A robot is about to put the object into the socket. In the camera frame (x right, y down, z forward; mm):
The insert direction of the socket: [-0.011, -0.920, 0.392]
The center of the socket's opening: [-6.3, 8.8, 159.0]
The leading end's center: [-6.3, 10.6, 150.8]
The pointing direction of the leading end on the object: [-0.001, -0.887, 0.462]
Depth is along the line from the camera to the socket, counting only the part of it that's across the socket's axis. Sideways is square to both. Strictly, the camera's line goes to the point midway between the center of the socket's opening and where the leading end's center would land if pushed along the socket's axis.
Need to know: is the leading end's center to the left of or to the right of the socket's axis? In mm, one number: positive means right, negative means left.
-0.3
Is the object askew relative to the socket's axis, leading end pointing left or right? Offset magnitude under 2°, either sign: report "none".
none
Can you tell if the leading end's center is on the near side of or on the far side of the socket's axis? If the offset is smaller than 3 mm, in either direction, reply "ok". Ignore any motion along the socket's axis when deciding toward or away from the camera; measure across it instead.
Near side
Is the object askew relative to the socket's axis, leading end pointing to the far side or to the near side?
Far side
